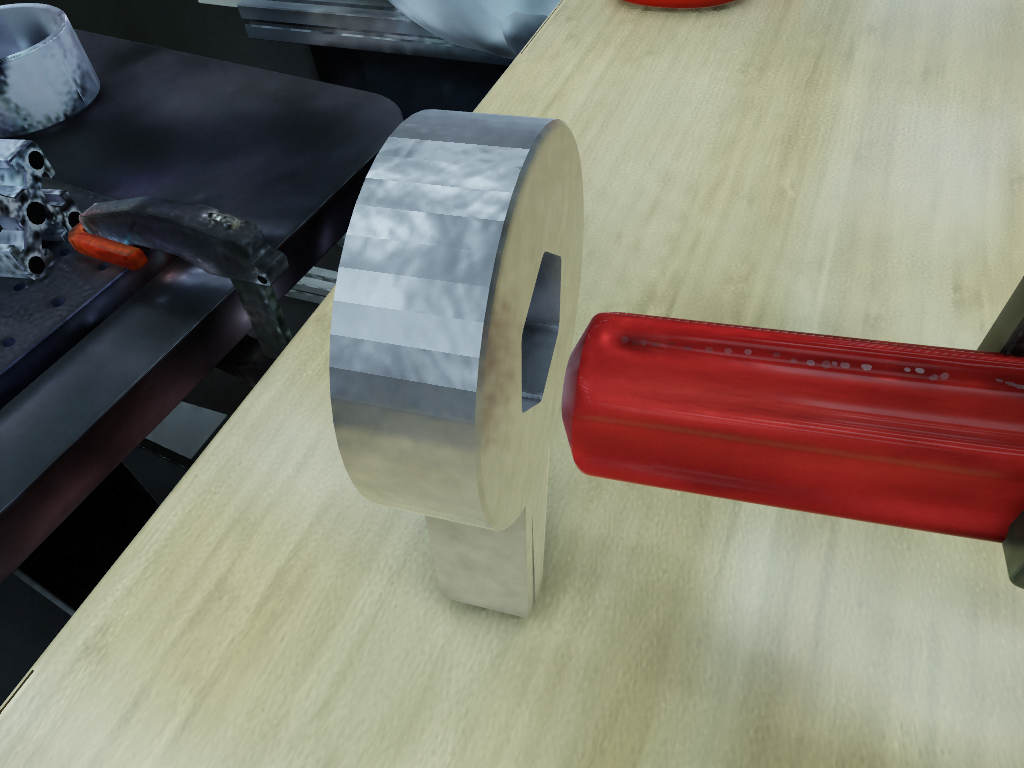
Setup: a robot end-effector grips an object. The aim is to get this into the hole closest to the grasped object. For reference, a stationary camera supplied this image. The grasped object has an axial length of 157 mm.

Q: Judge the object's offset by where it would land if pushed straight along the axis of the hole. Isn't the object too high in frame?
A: No

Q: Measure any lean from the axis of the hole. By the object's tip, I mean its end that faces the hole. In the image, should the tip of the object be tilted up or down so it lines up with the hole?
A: up

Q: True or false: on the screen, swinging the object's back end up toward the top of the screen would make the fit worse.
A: True

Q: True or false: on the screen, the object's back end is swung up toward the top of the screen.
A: True

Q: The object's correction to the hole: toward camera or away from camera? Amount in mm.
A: Away from camera, 6.4 mm.

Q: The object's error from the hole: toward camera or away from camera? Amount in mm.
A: Toward camera, 6.4 mm.
